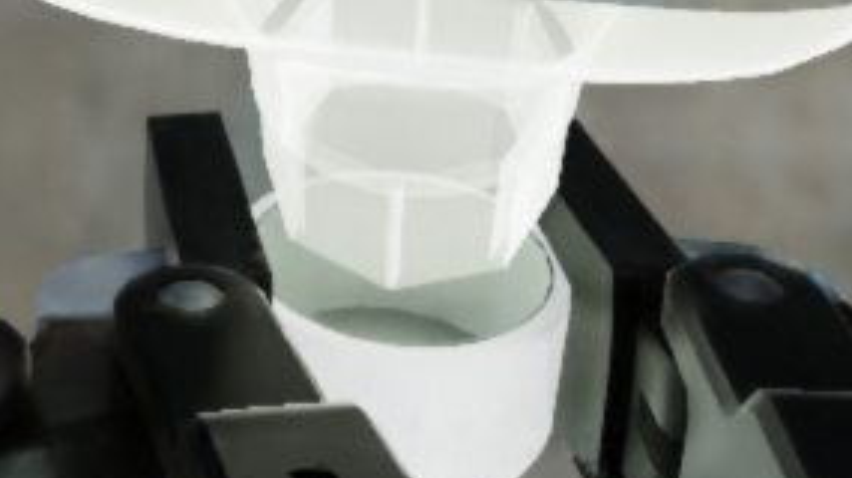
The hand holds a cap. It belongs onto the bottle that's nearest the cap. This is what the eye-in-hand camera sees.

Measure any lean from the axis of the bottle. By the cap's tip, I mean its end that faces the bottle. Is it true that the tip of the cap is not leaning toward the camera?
Yes
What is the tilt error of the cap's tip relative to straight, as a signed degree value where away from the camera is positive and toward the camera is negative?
+23°
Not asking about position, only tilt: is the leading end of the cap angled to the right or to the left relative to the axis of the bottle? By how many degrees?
2 degrees right
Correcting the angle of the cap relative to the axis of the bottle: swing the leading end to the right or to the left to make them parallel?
Left
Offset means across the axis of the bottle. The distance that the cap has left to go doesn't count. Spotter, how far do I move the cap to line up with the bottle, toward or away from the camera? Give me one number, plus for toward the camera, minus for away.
-2.9 mm
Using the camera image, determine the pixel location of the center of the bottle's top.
(406, 169)
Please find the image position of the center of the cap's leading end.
(398, 255)
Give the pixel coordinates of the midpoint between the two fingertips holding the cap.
(350, 194)
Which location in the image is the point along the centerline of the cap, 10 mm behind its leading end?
(390, 345)
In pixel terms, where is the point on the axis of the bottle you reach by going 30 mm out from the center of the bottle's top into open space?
(395, 350)
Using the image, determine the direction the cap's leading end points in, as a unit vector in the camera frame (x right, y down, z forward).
[-0.01, -0.90, -0.43]
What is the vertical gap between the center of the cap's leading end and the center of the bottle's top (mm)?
9.1
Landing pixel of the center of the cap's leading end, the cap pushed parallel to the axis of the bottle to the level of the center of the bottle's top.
(402, 196)
